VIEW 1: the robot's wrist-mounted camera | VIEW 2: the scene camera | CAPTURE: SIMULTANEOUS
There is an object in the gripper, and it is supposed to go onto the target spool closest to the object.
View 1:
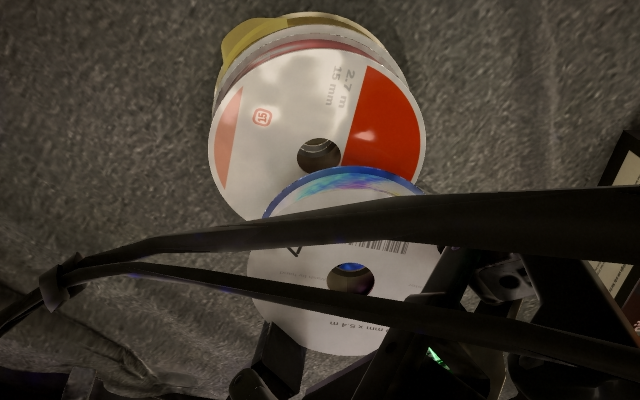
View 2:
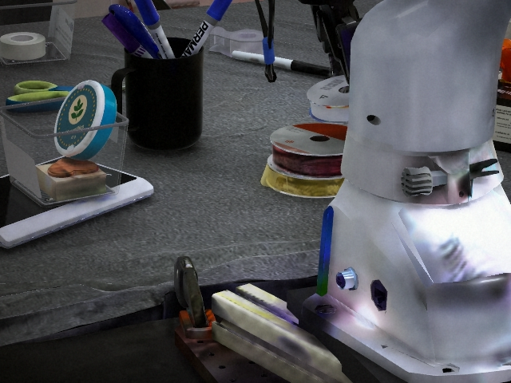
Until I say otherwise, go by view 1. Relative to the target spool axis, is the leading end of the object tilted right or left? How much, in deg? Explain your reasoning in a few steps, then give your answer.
Leading end at (350, 252)
10 mm back along its center line: (351, 266)
If it were straight, that would be at (354, 268)
The difference has a component of 2.6 px left
At about 2.42 px/mm, that's 2.6 / 2.42 = 1.1 mm
Its tail end leans asin(1.1 / 10) = 6° that way, so its leading end points right
So: right, 6°

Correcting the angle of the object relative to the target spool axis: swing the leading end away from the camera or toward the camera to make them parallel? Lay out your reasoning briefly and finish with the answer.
If it were straight, the object would be seen about 42° from end-on
It's seen about 35° from end-on
Its tail end leans 42 - 35 = 7° toward the camera, so its leading end points away from the camera
So: toward

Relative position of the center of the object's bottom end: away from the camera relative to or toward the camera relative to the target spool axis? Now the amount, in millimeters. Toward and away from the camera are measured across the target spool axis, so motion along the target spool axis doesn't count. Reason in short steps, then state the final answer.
View 1: leading end at (350, 252), target spool at (318, 158)
View 2: leading end at (350, 107), target spool at (319, 138)
Let g be the gap along the axis, d the offset away from view 1's camera, and s the offset to the right in view 1
s ≈ 5.3 mm
In view 1 it looks 42.2 mm out along the axis: 0.5 g + 0.86 d - 0.02 s = 42.2
In view 2 it looks 30.8 mm out along the axis: 0.95 g - 0.09 d + 0.31 s = 30.8
Solving: g = 33.5 mm, d = 29.7 mm
So: away, 29.7 mm

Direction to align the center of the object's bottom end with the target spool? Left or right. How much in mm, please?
left, 5.3 mm
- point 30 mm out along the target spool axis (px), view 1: (325, 195)
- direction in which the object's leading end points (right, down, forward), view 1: [0.04, -0.48, 0.87]
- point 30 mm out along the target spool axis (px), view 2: (320, 109)
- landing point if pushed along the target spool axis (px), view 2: (349, 139)
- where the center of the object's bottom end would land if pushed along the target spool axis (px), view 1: (340, 207)
